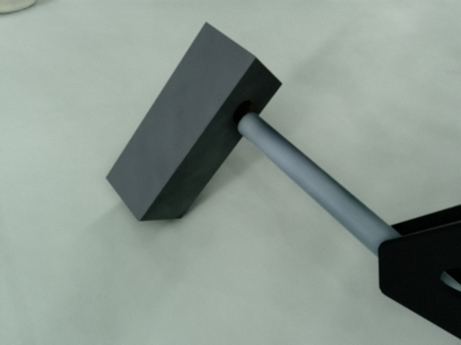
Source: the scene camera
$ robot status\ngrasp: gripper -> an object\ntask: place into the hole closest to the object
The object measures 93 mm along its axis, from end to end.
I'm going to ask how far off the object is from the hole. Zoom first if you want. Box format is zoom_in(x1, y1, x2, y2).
zoom_in(210, 40, 320, 150)
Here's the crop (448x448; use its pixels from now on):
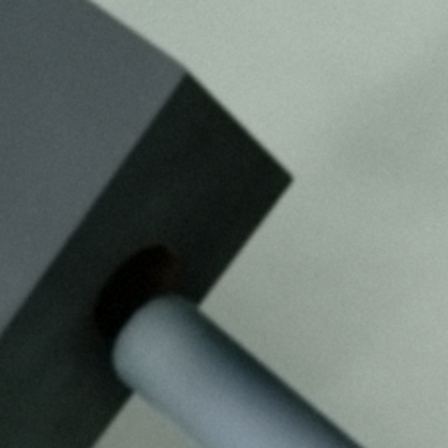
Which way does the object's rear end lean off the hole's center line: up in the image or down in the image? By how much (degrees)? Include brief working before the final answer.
Leading end at [145, 330]
10 mm back along its center line: [215, 392]
If it were straight, that would be at [217, 391]
The difference has a component of 1.8 px down in the image
At about 10.89 px/mm, that's 1.8 / 10.89 = 0.2 mm
Its rear end leans asin(0.2 / 10) = 1° that way, so its leading end points up in the image
=> 1 degree down
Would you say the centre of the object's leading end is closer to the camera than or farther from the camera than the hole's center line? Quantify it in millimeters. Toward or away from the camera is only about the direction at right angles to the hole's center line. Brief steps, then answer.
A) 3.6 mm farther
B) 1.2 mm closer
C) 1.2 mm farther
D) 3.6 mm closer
Leading end at [145, 330], hole at [134, 293]
Gap along the axis ≈ 2.8 mm
Pushed straight in, it lands at [125, 314]
Its miss has a component of 6.2 px farther from the camera
Scale that way ≈ 5.25 px/mm
Offset = 6.2 / 5.25 = 1.2 mm
=> C
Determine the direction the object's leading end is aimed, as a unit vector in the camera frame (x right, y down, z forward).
[-0.63, -0.64, 0.43]
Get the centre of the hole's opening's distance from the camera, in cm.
12.4 cm
